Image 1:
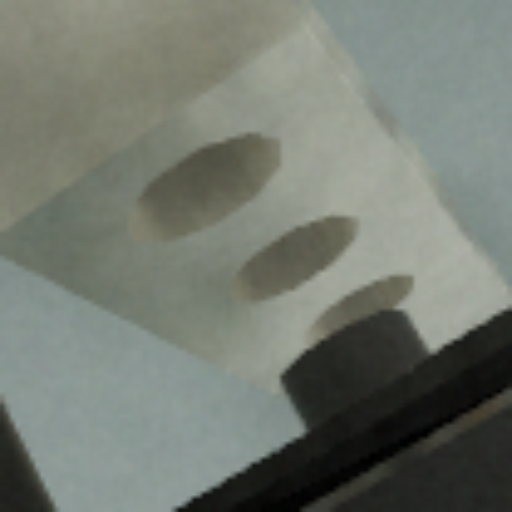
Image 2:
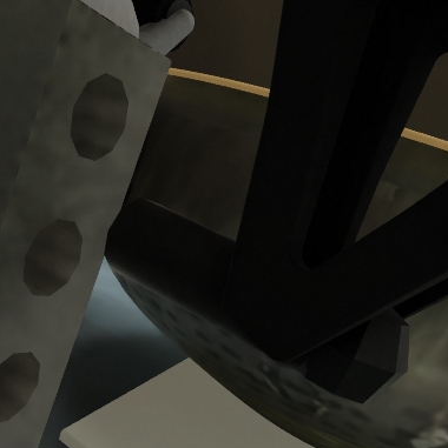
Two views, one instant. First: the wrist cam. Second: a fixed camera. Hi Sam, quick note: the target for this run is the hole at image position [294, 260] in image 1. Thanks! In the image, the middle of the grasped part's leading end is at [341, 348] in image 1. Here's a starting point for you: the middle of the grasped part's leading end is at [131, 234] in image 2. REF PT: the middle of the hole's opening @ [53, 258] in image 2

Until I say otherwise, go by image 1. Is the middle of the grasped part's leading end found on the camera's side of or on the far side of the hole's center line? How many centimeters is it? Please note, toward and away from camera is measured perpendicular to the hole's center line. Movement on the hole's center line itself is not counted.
1.1 cm to the camera's side
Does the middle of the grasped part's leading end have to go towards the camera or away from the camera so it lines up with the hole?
away
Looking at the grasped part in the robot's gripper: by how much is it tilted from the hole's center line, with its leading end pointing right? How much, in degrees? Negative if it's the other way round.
1.1
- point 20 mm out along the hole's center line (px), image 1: [379, 402]
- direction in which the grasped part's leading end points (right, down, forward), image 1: [-0.51, -0.82, 0.28]
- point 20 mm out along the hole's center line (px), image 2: [127, 294]
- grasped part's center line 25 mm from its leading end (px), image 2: [234, 287]
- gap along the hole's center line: 1.6 cm
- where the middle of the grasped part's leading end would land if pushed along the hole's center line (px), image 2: [73, 209]
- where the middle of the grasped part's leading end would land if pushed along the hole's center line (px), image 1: [272, 232]
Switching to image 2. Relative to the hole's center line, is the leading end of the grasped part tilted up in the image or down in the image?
up
